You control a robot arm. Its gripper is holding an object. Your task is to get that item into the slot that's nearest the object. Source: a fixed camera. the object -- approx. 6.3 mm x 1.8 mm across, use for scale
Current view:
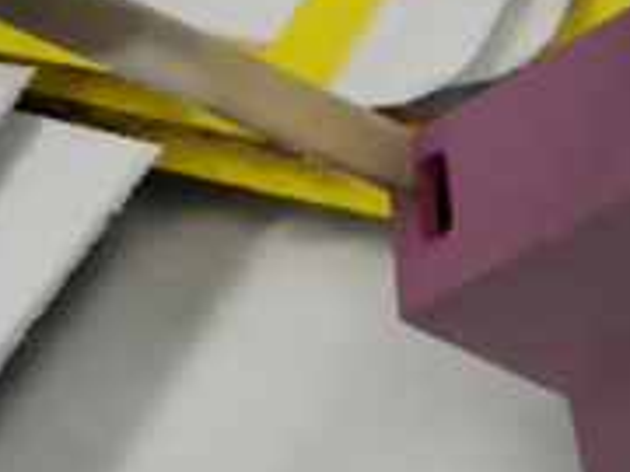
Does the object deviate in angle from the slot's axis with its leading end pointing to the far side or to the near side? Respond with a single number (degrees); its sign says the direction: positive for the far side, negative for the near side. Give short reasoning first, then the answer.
If it were straight, the object would be seen about 51° from end-on
It's seen about 57° from end-on
Its rear end leans 57 - 51 = 6° to the far side, so its leading end points to the near side
Answer: -6
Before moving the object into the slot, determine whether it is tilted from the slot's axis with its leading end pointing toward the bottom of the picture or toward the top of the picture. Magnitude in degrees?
4° up
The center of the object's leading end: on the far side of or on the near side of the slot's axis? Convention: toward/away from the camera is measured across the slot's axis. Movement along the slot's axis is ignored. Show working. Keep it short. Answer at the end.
Leading end at [405, 163], slot at [433, 196]
Gap along the axis ≈ 0.7 mm
Pushed straight in, it lands at [412, 166]
Its miss has a component of 33.6 px to the far side
Scale that way ≈ 8.46 px/mm
Offset = 33.6 / 8.46 = 4.0 mm
Answer: Far side
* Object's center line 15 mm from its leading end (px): [242, 88]
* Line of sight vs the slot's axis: 50°
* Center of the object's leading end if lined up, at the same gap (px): [427, 193]
